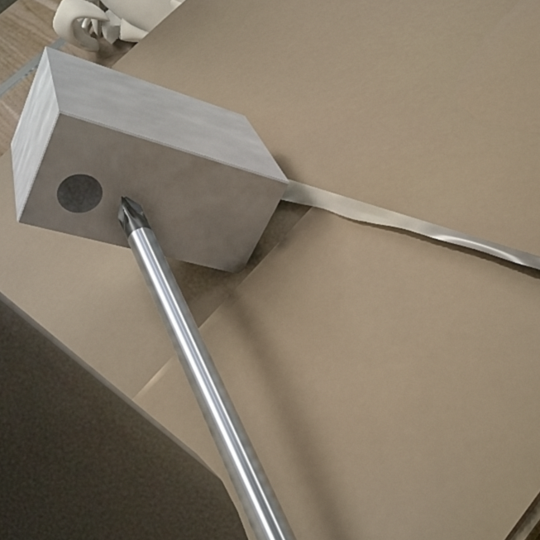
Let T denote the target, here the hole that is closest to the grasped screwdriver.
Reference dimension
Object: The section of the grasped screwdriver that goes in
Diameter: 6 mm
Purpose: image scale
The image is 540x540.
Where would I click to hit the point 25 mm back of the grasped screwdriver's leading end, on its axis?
[155, 271]

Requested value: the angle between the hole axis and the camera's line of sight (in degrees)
30.0

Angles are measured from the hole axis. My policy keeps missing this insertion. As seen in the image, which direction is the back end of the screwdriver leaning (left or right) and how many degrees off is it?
Right, 5.4 degrees

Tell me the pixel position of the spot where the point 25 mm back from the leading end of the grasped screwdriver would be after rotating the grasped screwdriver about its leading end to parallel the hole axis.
[141, 257]

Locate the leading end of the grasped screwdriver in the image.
[123, 198]

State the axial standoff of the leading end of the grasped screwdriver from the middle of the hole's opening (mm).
3

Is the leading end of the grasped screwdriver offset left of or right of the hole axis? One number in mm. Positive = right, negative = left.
+9

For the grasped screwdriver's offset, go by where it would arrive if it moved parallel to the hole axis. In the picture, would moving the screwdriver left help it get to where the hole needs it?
Yes

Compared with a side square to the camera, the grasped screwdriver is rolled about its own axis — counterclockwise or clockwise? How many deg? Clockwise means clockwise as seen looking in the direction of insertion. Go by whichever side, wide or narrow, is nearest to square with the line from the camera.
33.5 deg clockwise

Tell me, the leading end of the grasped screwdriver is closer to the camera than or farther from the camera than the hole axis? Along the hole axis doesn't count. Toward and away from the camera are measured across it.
farther

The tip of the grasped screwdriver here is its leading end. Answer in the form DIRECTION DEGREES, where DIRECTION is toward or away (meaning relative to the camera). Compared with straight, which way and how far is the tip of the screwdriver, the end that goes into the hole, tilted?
toward 11.6

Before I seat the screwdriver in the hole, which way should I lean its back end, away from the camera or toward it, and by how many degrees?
Toward the camera, by 11.6 degrees.

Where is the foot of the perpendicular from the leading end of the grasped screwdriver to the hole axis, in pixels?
[81, 199]

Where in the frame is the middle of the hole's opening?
[79, 193]

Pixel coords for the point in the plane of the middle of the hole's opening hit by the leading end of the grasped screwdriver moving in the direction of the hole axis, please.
[121, 193]
